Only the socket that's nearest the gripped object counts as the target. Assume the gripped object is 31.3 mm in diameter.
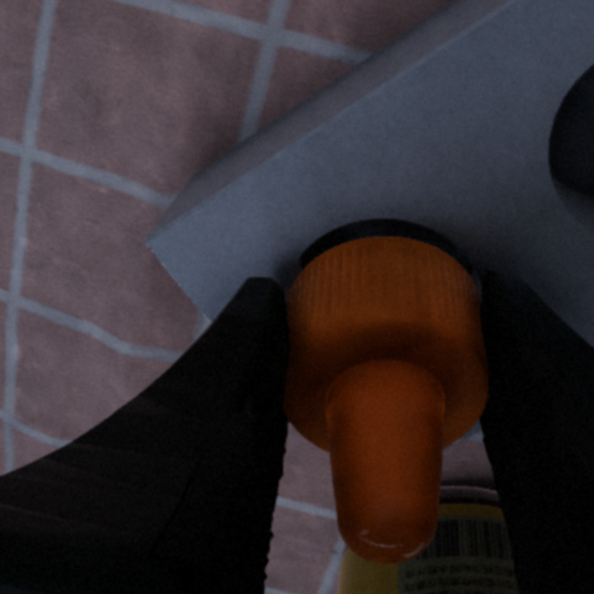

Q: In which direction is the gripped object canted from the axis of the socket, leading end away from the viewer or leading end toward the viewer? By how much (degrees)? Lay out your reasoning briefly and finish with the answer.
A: Leading end at (383, 315)
30 mm back along its center line: (388, 455)
If it were straight, that would be at (374, 434)
The difference has a component of 22.1 px away from the viewer
At about 5.71 px/mm, that's 22.1 / 5.71 = 3.9 mm
Its tail end leans asin(3.9 / 30) = 7° that way, so its leading end points toward the viewer
=> toward, 7 degrees
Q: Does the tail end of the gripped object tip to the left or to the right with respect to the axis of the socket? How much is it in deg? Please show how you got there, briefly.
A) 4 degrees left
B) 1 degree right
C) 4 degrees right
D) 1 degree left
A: Leading end at (383, 315)
30 mm back along its center line: (388, 455)
If it were straight, that would be at (374, 434)
The difference has a component of 15.3 px to the right
At about 7.87 px/mm, that's 15.3 / 7.87 = 1.9 mm
Its tail end leans asin(1.9 / 30) = 4° that way, so its leading end points to the left
=> C
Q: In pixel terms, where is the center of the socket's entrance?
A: (383, 309)
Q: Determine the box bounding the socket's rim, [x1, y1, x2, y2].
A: [284, 218, 483, 388]
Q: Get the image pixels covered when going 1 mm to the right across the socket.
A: 6.1
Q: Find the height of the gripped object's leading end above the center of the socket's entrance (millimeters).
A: 2.3 mm
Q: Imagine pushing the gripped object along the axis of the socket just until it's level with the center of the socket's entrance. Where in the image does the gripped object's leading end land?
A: (383, 308)
